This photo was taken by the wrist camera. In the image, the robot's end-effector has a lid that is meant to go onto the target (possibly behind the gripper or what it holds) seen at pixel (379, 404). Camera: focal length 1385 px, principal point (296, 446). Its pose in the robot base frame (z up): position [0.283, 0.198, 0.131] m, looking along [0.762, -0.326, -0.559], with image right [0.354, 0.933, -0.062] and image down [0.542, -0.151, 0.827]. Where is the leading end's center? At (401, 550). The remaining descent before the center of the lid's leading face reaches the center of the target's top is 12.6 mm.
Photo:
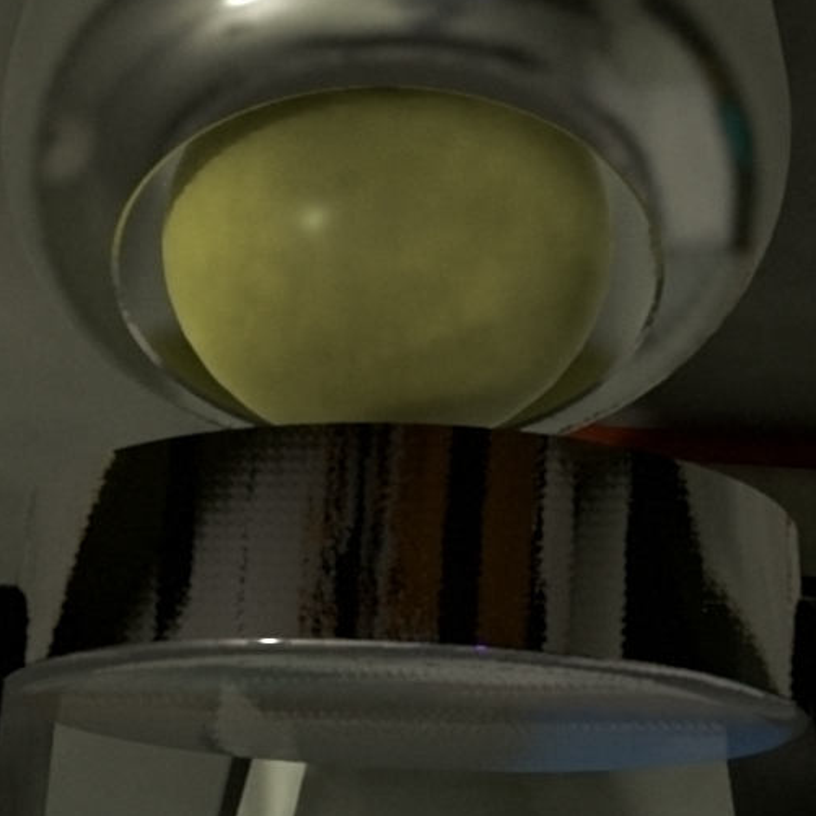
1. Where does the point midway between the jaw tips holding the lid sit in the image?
(392, 570)
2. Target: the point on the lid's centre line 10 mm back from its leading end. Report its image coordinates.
(397, 668)
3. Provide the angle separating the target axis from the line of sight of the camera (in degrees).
54
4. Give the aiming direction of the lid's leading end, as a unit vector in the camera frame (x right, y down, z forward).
[0.05, -0.95, 0.32]
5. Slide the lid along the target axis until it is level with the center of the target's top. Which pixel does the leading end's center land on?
(403, 428)
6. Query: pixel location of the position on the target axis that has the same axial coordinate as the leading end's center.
(375, 527)
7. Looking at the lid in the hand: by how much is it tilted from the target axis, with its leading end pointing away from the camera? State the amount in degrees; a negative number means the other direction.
-15
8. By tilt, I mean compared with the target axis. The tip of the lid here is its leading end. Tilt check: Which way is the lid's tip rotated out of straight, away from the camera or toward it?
The tip is rotated 15° toward the camera.
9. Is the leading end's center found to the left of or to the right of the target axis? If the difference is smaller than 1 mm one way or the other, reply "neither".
Right
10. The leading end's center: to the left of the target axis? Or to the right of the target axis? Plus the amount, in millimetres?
2 mm right
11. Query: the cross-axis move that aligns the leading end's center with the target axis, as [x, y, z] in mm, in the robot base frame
[-4.1, -1.0, 0.0]
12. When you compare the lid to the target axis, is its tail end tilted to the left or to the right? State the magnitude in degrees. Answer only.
0 degrees
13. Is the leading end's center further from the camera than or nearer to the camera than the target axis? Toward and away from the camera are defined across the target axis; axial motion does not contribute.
Further
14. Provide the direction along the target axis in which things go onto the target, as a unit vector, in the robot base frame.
[0.00, 0.00, -1.00]
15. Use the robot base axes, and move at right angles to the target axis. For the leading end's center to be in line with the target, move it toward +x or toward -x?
-x
